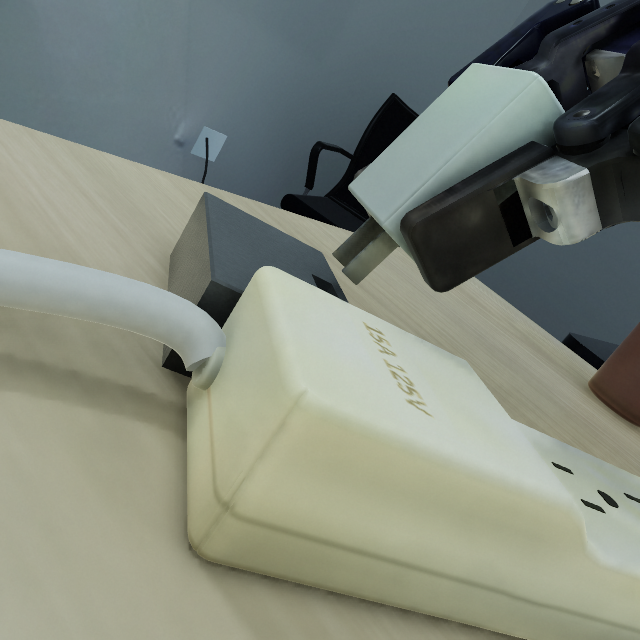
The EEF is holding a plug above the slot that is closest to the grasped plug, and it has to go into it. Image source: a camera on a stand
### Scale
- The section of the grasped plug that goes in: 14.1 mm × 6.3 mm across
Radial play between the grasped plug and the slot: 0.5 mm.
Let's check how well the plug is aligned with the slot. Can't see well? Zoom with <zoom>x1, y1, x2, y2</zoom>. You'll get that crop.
<zoom>240, 90, 500, 350</zoom>
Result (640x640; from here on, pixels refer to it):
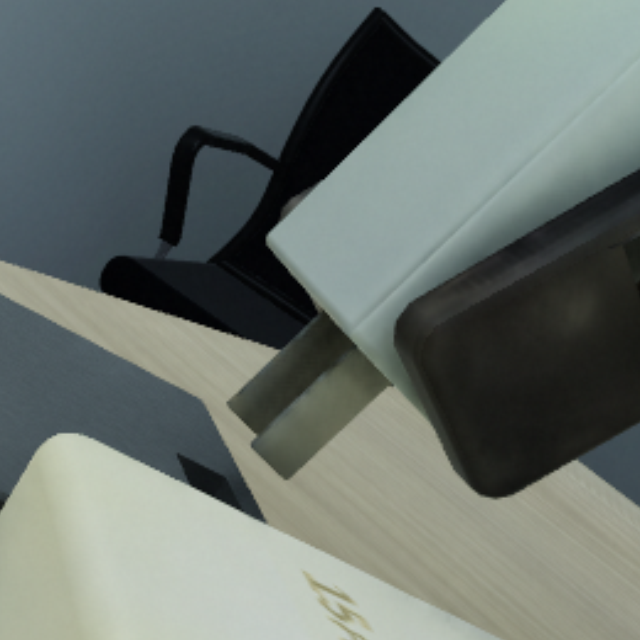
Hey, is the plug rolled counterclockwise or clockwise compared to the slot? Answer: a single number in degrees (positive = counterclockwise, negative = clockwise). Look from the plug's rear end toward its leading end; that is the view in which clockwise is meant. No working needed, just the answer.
-1
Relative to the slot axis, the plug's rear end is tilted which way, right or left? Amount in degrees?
13° right
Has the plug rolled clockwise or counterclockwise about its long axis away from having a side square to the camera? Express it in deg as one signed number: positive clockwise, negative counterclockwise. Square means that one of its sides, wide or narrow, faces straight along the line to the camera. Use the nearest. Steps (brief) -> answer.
Across its leading end, its midline runs from (236, 424) to (272, 459)
Square to the camera, that would run from (235, 421) to (273, 462)
So it's rolled about 25° counterclockwise
Answer: -25
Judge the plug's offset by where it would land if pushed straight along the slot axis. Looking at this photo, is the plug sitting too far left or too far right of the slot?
It's sitting too far right.
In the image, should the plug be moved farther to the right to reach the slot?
No
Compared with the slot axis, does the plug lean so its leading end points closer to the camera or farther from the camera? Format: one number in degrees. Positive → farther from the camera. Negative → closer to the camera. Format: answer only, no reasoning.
-7
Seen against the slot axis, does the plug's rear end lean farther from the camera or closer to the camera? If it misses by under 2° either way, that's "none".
farther
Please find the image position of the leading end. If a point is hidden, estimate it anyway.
(254, 442)
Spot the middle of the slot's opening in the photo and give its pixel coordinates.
(213, 491)
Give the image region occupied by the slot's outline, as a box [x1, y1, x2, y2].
[174, 451, 254, 533]
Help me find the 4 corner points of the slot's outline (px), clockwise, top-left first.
(174, 451), (225, 477), (254, 533), (199, 506)
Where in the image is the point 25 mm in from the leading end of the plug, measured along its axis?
(419, 286)
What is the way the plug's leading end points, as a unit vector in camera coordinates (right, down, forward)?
[-0.72, 0.67, 0.19]
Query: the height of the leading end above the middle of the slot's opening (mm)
7.6
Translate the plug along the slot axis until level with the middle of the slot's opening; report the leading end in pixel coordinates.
(219, 496)
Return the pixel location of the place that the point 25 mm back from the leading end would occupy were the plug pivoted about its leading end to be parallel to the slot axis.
(379, 251)
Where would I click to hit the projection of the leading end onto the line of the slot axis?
(248, 437)
